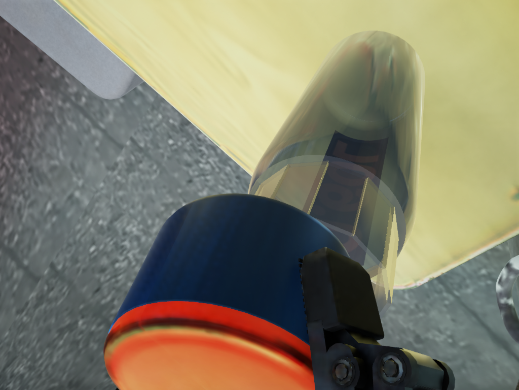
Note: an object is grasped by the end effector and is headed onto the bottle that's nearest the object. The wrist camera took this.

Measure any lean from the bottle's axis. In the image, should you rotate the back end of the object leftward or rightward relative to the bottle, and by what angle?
Leftward, 7°

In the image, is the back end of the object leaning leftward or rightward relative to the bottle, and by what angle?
Rightward, 7°

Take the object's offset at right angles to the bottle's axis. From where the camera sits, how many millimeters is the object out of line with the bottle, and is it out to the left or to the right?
16 mm, to the left

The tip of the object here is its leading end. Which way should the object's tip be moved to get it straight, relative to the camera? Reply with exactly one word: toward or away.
away

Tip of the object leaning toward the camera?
Yes

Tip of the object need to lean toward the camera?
No

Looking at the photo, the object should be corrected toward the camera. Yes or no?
No
